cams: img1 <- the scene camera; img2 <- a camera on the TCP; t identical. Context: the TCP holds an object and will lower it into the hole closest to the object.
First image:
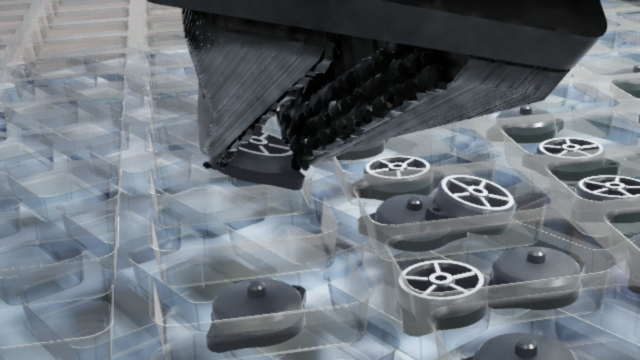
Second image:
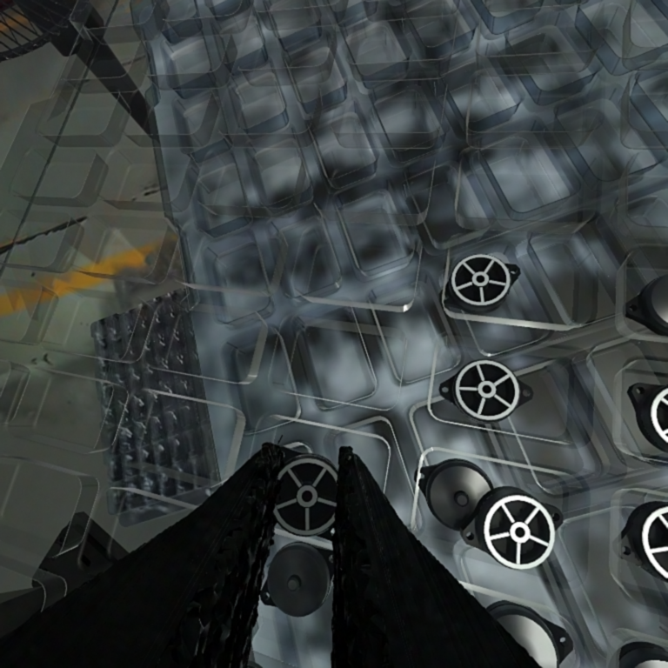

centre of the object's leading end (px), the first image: [250, 167]
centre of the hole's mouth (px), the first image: [242, 217]
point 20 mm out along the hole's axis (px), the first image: [235, 135]
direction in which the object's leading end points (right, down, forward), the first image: [-0.23, 0.92, 0.32]
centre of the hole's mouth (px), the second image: [315, 468]
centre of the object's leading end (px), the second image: [307, 491]
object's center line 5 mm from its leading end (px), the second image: [307, 494]
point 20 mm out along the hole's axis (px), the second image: [294, 473]
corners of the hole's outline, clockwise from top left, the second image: [261, 410], [393, 436], [378, 535], [241, 498]
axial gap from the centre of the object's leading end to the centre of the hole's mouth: 13.6 mm
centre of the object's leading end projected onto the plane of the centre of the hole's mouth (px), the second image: [320, 485]
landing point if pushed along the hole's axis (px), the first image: [254, 223]

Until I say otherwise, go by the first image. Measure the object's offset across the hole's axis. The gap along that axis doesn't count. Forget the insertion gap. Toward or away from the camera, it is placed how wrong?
Too much toward the camera

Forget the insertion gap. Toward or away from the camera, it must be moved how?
Away from the camera

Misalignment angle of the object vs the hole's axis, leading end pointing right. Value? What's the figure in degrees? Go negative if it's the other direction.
-16

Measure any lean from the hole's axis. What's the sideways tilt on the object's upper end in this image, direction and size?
Right, 16°

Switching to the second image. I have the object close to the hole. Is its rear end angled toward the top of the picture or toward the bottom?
Bottom

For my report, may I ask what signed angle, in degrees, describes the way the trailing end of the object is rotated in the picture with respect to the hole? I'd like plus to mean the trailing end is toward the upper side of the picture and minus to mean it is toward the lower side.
-8°
